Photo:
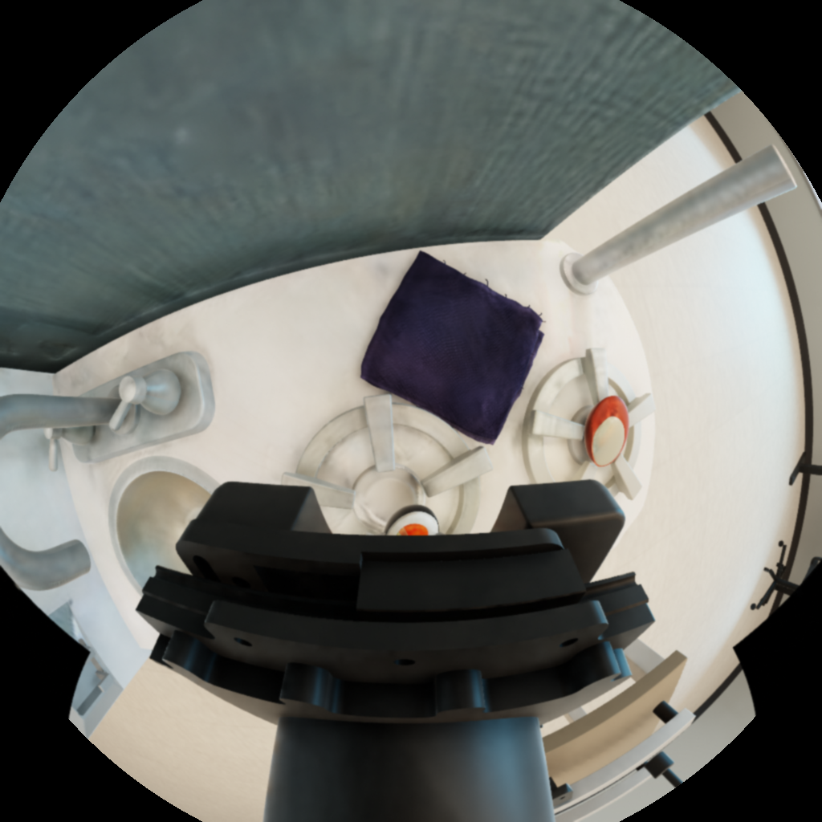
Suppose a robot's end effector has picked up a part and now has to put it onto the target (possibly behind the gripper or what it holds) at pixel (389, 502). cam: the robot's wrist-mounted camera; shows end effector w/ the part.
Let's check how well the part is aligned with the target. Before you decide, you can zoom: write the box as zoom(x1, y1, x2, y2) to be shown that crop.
zoom(340, 430, 500, 590)
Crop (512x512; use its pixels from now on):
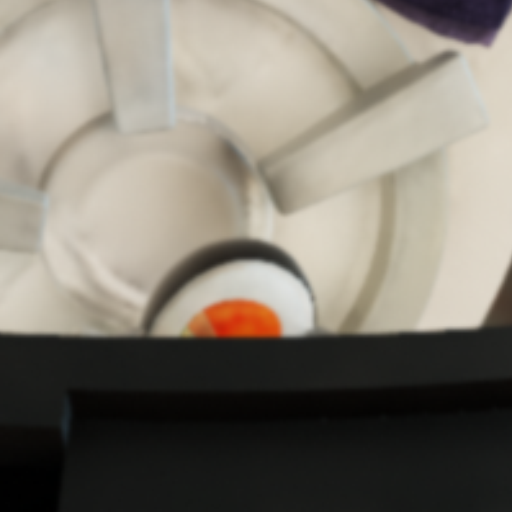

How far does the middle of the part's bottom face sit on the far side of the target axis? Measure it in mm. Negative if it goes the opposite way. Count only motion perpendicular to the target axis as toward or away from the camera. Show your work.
Leading end at (222, 324), target at (157, 232)
Gap along the axis ≈ 29.1 mm
Pushed straight on, it lands at (202, 272)
Its miss has a component of 51.1 px farther from the camera
Scale that way ≈ 4.54 px/mm
Offset = 51.1 / 4.54 = 11.3 mm
Answer: 11.3

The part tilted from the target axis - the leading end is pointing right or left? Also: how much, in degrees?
0°

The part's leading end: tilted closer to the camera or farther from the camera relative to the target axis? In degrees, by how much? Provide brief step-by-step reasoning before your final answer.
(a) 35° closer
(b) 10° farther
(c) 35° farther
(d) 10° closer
Leading end at (222, 324)
10 mm back along its center line: (227, 336)
If it were straight, that would be at (230, 345)
The difference has a component of 9.3 px closer to the camera
At about 5.2 px/mm, that's 9.3 / 5.2 = 1.8 mm
Its back end leans asin(1.8 / 10) = 10° that way, so its leading end points farther from the camera
Answer: b

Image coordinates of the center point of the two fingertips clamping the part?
(220, 349)

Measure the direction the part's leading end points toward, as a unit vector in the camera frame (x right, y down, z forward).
[-0.09, 0.16, 0.98]

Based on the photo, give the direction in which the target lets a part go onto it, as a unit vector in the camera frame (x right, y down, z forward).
[-0.15, -0.01, 0.99]

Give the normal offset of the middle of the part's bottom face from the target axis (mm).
12.8
